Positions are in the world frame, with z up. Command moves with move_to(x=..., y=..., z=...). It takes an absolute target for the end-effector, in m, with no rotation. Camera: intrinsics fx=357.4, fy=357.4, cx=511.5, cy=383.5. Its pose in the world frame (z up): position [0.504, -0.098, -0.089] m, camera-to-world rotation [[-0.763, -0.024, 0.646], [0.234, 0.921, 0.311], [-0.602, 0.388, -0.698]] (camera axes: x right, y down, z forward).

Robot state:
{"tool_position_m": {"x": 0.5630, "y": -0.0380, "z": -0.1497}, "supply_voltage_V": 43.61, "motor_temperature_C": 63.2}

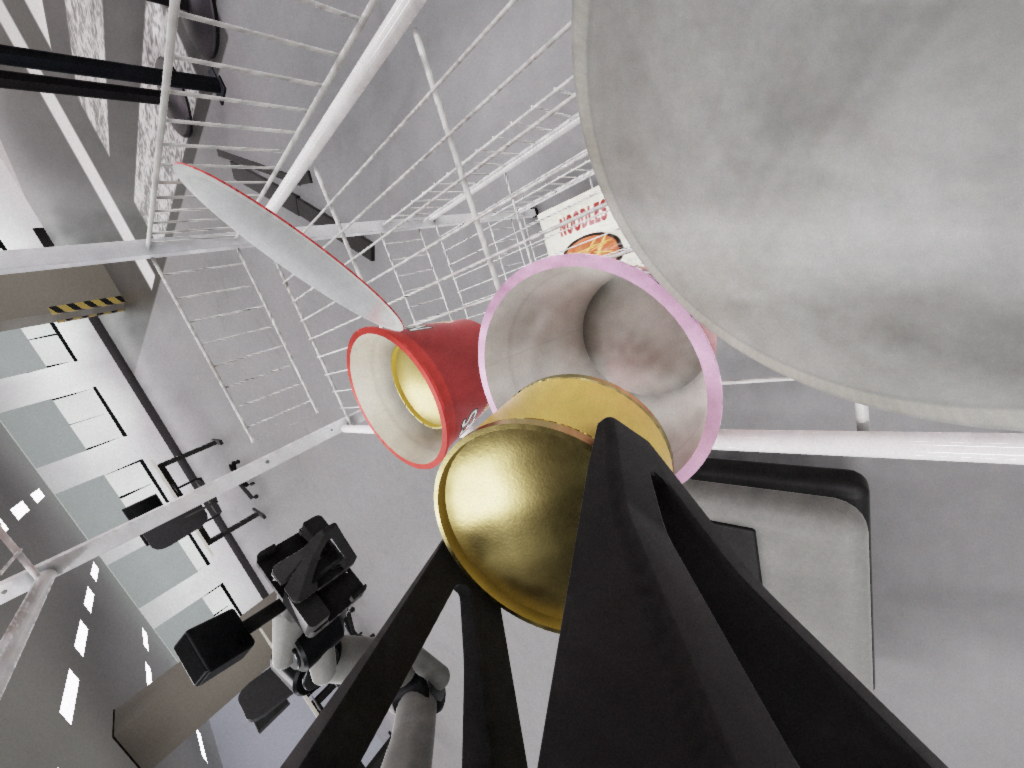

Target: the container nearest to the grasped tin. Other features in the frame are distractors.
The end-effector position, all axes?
{"x": 0.5630, "y": -0.0380, "z": -0.1497}
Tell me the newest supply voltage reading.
43.61 V
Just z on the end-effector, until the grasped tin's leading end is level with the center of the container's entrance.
move_to(x=0.5630, y=-0.0380, z=-0.1635)
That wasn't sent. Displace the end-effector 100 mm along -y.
move_to(x=0.5630, y=-0.1380, z=-0.1497)
